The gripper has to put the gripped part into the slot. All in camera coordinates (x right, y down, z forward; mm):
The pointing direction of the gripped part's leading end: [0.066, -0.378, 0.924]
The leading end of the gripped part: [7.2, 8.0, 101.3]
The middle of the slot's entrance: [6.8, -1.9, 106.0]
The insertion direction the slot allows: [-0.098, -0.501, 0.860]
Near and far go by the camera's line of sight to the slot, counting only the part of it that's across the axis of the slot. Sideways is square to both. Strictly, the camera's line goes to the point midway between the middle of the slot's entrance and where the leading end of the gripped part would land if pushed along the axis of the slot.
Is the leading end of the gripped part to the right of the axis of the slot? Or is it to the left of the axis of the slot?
Left
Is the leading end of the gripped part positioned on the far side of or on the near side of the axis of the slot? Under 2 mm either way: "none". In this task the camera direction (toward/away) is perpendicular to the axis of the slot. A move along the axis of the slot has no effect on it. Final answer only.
Far side
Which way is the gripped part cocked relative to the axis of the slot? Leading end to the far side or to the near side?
Far side
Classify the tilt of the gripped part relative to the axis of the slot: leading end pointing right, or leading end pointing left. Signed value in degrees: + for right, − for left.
6.8
